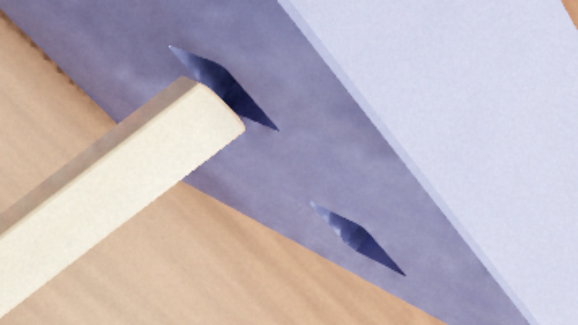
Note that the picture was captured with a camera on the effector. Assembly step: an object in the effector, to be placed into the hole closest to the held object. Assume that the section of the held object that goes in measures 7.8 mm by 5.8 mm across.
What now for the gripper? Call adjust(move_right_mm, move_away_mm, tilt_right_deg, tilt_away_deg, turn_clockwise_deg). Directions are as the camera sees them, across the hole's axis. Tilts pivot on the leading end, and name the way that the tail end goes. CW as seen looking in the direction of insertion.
adjust(-0.4, 4.6, 13, 0, 14)
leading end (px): (220, 97)
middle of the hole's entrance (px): (223, 88)
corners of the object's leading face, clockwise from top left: (192, 66), (213, 74), (249, 129), (227, 119)
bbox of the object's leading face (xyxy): [192, 66, 249, 129]
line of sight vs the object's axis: 77°
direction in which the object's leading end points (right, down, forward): [0.79, -0.62, 0.06]
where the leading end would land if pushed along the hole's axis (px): (232, 82)
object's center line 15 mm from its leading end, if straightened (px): (134, 206)
